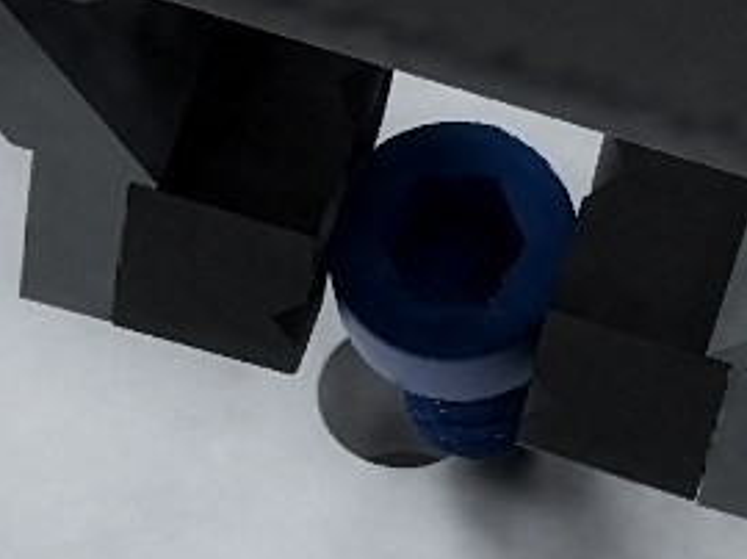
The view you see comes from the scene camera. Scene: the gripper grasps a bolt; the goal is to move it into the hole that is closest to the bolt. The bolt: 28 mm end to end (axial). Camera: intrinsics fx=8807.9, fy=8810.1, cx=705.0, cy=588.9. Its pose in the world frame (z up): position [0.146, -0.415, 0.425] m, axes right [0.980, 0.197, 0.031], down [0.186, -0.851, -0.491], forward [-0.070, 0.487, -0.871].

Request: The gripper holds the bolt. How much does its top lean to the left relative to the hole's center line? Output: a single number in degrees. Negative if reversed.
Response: 3

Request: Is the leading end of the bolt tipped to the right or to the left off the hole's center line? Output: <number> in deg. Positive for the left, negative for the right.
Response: -3

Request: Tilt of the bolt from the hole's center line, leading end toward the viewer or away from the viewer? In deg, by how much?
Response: away, 16 degrees

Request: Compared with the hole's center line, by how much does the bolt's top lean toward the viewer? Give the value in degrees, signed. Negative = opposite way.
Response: 16

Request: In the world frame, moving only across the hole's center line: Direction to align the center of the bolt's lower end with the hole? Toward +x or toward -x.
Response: -x

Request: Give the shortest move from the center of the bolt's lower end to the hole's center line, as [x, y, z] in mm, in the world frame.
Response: [-4.2, 0.5, 0.0]

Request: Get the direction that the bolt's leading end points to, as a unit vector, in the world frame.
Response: [0.00, 0.28, -0.96]

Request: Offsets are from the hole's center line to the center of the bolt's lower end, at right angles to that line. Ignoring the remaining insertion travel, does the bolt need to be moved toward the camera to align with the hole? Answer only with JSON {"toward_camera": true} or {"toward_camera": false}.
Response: {"toward_camera": false}

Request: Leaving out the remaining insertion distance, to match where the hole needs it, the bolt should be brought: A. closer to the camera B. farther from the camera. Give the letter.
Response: B
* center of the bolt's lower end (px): (480, 386)
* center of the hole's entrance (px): (403, 392)
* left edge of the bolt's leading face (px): (403, 387)
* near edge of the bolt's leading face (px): (480, 461)
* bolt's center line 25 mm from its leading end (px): (455, 257)
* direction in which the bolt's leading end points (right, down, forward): [0.03, 0.24, 0.97]
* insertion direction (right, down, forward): [-0.03, 0.49, 0.87]
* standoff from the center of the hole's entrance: 3.0 mm
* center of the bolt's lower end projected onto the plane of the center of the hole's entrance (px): (479, 415)
